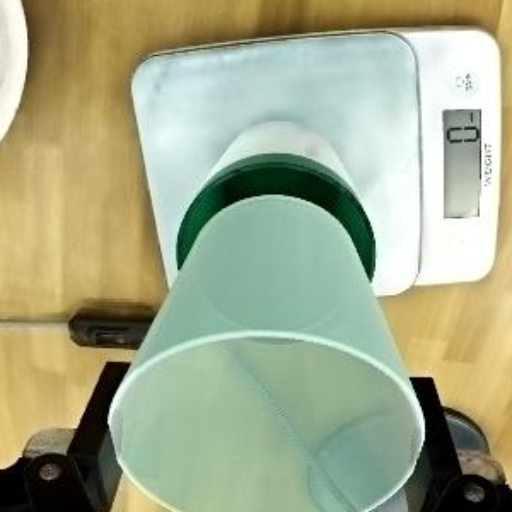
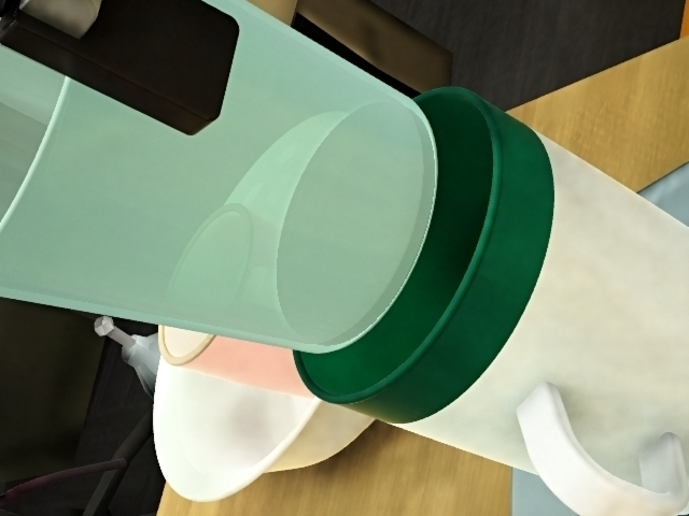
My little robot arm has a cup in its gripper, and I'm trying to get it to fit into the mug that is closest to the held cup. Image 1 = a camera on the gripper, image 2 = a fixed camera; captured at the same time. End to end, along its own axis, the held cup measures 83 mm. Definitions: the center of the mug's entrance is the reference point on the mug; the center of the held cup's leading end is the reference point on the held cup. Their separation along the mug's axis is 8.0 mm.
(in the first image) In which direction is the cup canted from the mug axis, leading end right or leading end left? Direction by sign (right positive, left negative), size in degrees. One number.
-1

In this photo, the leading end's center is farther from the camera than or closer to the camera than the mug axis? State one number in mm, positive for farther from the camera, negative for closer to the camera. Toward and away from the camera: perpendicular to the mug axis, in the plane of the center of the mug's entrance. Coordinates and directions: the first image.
-1

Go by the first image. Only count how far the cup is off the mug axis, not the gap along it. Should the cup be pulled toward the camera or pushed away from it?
pushed

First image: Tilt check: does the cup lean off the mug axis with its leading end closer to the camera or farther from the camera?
Closer

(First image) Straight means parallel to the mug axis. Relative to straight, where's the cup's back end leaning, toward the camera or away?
It's leaning away from the camera.

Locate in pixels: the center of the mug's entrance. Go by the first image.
[275, 261]

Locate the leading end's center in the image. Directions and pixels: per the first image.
[274, 268]

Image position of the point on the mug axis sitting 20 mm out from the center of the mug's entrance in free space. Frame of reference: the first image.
[273, 287]

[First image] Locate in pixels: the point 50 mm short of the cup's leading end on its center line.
[269, 364]

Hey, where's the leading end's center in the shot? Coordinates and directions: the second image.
[355, 223]

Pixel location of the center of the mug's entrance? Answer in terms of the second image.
[385, 241]

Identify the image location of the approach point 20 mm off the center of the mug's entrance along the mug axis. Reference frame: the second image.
[310, 205]

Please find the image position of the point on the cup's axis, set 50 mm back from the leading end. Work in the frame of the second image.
[151, 147]

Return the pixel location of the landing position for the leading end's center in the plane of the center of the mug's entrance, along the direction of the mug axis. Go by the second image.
[385, 237]

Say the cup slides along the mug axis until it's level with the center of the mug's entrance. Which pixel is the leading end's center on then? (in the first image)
[274, 258]
